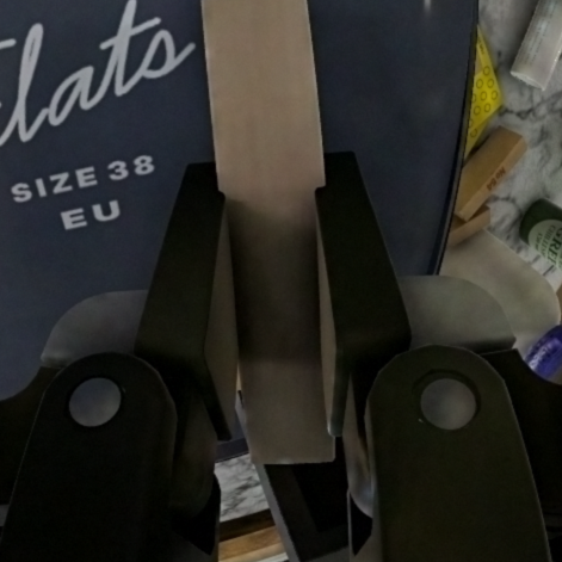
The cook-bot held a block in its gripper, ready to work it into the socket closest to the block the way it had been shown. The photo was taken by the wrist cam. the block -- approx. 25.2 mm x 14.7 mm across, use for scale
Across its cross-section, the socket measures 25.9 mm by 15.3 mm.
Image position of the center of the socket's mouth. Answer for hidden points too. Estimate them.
(328, 479)
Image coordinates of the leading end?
(293, 423)
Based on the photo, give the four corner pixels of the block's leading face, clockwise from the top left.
(261, 391), (327, 388), (334, 462), (250, 465)
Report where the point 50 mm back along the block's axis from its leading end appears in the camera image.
(274, 163)
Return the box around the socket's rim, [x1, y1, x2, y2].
[283, 432, 377, 532]
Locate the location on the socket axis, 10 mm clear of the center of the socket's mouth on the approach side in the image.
(331, 463)
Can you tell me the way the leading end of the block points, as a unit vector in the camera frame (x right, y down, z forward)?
[0.09, 0.98, 0.17]
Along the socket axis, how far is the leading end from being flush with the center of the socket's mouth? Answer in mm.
30.3 mm
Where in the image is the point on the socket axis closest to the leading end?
(339, 418)
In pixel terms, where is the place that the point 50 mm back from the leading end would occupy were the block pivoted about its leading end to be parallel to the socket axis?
(291, 193)
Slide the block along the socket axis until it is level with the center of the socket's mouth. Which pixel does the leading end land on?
(292, 483)
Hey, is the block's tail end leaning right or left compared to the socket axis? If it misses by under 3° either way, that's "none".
Left
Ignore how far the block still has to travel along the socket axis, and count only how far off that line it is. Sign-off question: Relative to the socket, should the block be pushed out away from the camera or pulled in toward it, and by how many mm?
Out away from the camera, 1.8 mm
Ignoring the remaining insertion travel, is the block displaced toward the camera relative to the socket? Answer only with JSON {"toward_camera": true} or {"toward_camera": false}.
{"toward_camera": true}
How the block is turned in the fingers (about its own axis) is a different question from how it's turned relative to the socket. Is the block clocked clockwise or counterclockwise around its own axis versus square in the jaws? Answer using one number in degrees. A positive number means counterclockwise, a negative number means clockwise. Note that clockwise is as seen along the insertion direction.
-1
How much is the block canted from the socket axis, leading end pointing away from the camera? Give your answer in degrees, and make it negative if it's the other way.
-21
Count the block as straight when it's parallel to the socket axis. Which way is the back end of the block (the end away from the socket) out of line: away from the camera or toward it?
Away from the camera
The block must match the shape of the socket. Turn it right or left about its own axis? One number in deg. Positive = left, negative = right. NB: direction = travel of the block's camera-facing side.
-20
